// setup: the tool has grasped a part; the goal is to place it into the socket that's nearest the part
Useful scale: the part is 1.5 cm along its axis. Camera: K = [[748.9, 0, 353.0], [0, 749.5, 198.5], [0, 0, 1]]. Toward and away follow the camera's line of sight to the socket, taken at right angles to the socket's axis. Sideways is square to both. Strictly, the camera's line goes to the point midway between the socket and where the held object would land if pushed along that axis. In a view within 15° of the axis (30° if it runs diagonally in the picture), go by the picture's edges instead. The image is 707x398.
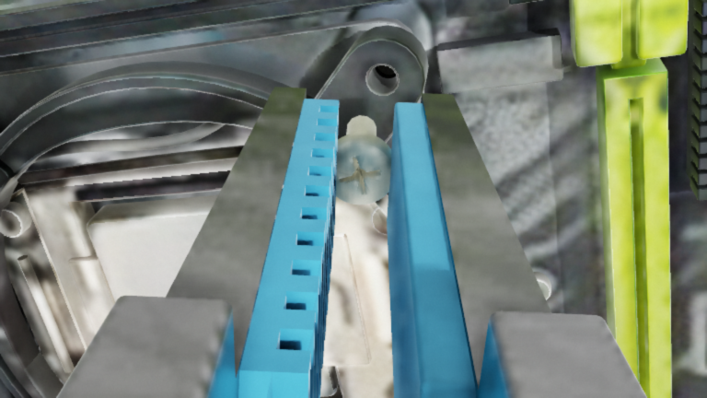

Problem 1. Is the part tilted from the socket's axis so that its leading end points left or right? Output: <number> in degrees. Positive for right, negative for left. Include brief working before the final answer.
Leading end at (361, 128)
10 mm back along its center line: (360, 158)
If it were straight, that would be at (349, 158)
The difference has a component of 10.1 px right
At about 8.27 px/mm, that's 10.1 / 8.27 = 1.2 mm
Its tail end leans asin(1.2 / 10) = 7° that way, so its leading end points left
=> -7

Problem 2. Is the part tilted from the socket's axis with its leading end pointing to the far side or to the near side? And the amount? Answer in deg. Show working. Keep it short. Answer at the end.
If it were straight, the part would be seen about 23° from end-on
It's seen about 21° from end-on
Its tail end leans 23 - 21 = 2° to the near side, so its leading end points to the far side
=> 2° to the far side

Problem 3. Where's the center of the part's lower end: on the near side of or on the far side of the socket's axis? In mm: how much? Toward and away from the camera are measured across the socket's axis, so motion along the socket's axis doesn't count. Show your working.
Leading end at (361, 128), socket at (382, 79)
Gap along the axis ≈ 8.3 mm
Pushed straight in, it lands at (370, 107)
Its miss has a component of 29.9 px to the far side
Scale that way ≈ 6.72 px/mm
Offset = 29.9 / 6.72 = 4.4 mm
=> 4.4 mm to the far side
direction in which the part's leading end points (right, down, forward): [0.02, -0.44, 0.90]
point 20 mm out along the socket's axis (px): (361, 132)
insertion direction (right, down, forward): [0.16, -0.45, 0.88]
